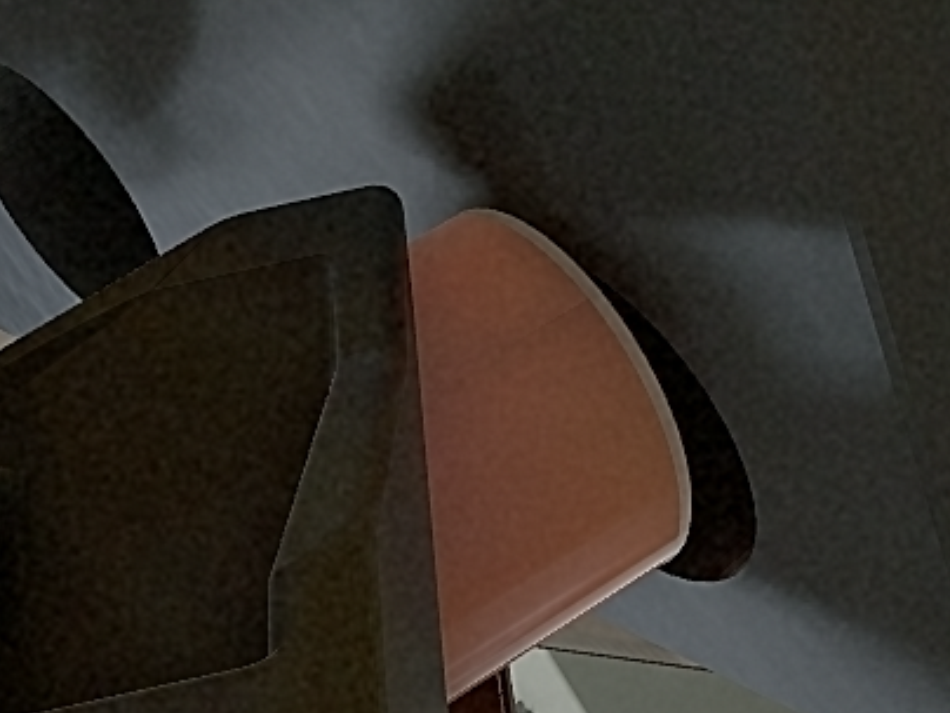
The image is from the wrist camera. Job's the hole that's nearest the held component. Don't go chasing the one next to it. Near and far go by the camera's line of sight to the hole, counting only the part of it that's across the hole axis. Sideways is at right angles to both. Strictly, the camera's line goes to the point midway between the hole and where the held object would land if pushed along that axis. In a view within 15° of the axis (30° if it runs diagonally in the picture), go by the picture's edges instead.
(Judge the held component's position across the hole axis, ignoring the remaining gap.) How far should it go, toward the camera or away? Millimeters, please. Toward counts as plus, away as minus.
-1.7 mm
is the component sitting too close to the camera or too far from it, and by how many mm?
too close to the camera, 1.7 mm
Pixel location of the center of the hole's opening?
[601, 414]
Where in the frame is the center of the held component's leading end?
[561, 388]
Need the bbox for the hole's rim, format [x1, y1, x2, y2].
[457, 240, 755, 581]
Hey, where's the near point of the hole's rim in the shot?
[678, 354]
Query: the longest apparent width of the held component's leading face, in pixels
404 px
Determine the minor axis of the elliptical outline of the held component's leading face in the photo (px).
169 px
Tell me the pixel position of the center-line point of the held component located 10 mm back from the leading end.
[443, 460]
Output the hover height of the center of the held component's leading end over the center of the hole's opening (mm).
1.9 mm
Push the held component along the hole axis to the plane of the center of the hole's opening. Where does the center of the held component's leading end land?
[581, 372]
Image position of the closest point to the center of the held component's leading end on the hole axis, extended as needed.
[582, 430]
